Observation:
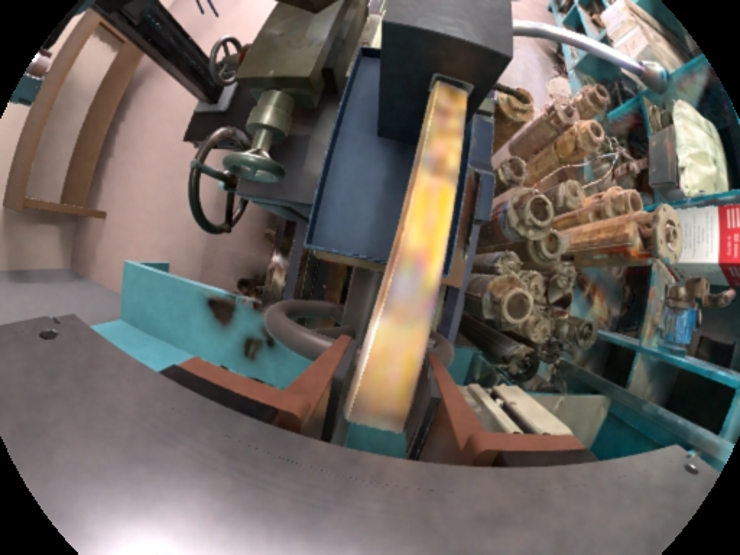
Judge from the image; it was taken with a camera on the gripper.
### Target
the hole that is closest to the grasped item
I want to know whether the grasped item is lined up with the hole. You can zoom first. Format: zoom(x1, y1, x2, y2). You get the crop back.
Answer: zoom(380, 50, 530, 200)
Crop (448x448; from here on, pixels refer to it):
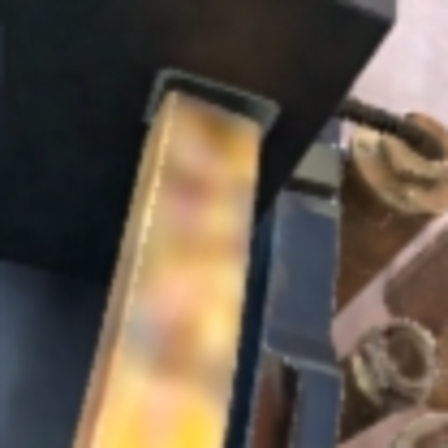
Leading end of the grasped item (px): (203,126)
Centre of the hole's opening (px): (209,113)
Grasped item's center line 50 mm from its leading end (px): (156,382)
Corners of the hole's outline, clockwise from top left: (167,73), (273,105), (247,151), (150,122)
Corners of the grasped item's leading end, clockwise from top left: (171,83), (264,119), (233,167), (146,135)
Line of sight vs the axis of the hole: 51°
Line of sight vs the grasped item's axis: 43°
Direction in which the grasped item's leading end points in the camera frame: [0.25, -0.96, 0.10]
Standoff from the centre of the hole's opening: 3 mm
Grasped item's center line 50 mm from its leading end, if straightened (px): (150,403)
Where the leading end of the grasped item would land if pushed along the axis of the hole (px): (206,111)
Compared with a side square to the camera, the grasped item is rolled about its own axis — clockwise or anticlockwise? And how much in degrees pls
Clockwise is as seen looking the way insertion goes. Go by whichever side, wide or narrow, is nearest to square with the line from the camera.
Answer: Clockwise, 14°
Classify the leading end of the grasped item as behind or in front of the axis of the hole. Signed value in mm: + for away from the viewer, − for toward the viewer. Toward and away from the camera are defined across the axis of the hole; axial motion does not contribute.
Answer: 0
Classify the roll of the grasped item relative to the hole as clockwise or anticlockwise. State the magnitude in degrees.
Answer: Clockwise, 5°
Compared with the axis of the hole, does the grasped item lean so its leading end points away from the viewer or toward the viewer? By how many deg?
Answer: Away, 8°
